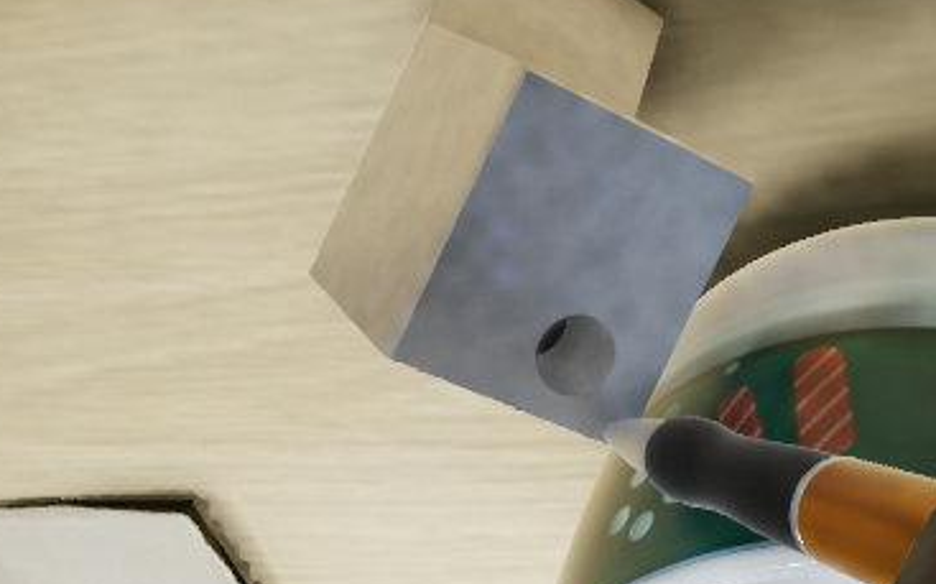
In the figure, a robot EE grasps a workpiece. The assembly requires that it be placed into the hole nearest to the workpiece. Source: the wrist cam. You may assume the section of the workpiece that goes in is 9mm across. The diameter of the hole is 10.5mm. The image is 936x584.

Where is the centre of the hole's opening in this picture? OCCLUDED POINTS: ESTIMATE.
(575, 355)

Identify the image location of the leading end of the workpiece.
(613, 432)

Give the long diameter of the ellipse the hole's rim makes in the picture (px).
85

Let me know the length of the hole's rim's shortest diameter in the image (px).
76

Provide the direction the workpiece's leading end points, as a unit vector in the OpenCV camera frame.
[-0.49, -0.13, 0.86]

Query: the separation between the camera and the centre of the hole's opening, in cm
22.7 cm

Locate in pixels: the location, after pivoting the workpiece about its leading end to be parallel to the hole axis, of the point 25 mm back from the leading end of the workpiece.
(692, 501)

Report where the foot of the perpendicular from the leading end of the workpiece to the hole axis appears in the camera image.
(580, 359)

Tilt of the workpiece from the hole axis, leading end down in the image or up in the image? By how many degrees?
9° down

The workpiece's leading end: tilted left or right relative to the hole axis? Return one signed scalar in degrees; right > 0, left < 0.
-5

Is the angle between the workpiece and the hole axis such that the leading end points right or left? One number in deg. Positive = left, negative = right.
5

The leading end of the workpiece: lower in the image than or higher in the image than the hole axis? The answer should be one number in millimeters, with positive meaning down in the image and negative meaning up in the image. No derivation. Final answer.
10.3
